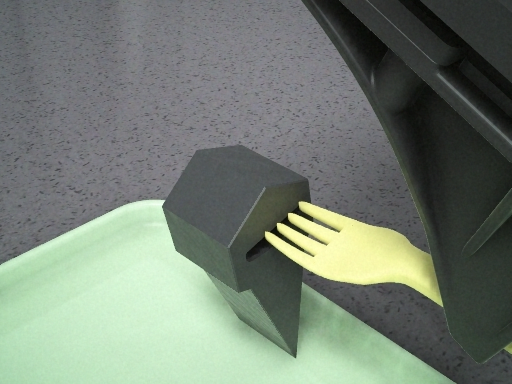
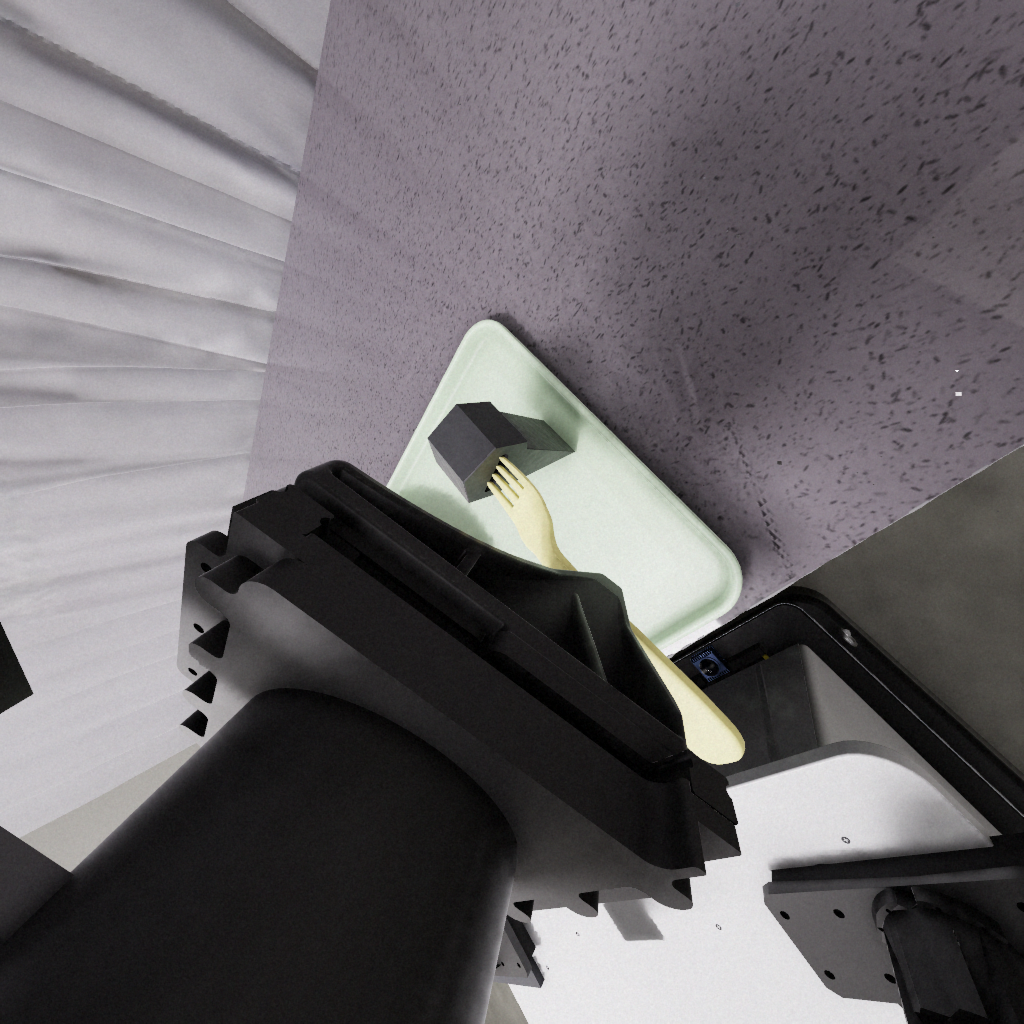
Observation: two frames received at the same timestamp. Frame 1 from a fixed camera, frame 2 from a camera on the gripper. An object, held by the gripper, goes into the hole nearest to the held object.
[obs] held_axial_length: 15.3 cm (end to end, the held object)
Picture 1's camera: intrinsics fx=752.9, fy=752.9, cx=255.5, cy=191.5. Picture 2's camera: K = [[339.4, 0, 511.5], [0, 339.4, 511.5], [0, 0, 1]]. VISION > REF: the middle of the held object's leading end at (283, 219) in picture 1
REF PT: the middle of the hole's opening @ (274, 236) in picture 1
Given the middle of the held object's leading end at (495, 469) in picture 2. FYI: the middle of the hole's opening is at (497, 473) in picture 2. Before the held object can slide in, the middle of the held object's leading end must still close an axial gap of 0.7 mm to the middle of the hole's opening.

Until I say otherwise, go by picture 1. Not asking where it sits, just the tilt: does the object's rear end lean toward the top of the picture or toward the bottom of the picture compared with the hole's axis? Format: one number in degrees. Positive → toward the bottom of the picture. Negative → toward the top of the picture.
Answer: -0.2
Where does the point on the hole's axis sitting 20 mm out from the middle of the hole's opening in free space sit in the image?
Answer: (317, 261)
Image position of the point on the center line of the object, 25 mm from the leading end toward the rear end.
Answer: (338, 251)
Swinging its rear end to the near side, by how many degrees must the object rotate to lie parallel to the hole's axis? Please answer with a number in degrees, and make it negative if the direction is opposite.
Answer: 0.4
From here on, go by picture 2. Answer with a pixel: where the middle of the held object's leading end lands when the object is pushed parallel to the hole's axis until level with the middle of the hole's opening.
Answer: (494, 469)
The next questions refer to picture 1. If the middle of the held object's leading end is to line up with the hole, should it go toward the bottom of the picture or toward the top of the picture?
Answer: Down
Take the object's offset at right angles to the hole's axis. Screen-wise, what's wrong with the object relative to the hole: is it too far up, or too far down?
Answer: It's too far up on the screen.
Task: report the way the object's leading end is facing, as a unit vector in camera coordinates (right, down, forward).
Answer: [-0.72, -0.40, 0.57]
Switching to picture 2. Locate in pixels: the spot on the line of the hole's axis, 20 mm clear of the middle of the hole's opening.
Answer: (520, 499)
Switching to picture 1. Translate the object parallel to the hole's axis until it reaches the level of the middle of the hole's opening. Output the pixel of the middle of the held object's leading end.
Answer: (281, 219)
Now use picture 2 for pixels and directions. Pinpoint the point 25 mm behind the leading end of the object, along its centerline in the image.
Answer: (524, 503)
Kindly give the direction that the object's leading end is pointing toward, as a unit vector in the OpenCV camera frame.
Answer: [-0.62, -0.72, 0.33]
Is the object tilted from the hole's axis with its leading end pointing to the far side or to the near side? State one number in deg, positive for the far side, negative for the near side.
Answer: 0.0
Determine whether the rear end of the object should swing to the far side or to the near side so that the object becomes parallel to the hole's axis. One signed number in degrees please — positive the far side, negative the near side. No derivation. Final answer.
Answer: 0.0
